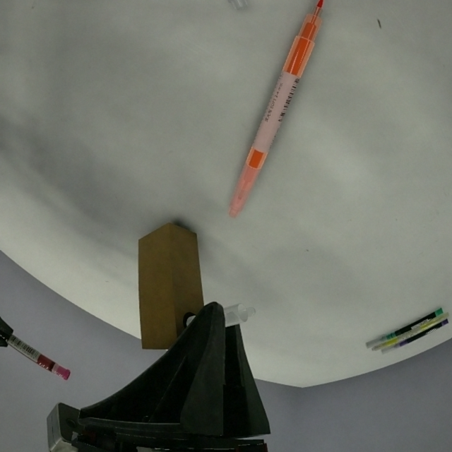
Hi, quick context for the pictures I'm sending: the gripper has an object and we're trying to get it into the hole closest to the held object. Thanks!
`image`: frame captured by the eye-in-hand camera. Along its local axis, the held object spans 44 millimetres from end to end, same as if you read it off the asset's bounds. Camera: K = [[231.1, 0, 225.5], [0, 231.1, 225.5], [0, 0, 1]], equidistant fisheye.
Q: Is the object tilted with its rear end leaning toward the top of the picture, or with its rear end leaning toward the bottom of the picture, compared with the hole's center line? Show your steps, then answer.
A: Leading end at x=194, y=325
30 mm back along its center line: x=230, y=316
If it were straight, that would be at x=230, y=319
The difference has a component of 3.2 px toward the top of the picture
At about 1.61 px/mm, that's 3.2 / 1.61 = 2.0 mm
Its rear end leans asin(2.0 / 30) = 4° that way, so its leading end points toward the bottom of the picture
Final answer: Up
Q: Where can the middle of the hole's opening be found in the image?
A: x=192, y=322
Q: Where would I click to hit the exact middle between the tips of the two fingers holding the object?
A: x=209, y=316
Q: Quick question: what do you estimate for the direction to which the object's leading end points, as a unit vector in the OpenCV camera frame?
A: [-0.82, 0.41, 0.41]
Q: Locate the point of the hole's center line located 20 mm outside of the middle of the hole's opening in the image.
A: x=215, y=318
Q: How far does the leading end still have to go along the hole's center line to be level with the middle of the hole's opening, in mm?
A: 0.8 mm
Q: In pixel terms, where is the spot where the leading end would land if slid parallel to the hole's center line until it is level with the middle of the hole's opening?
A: x=193, y=325
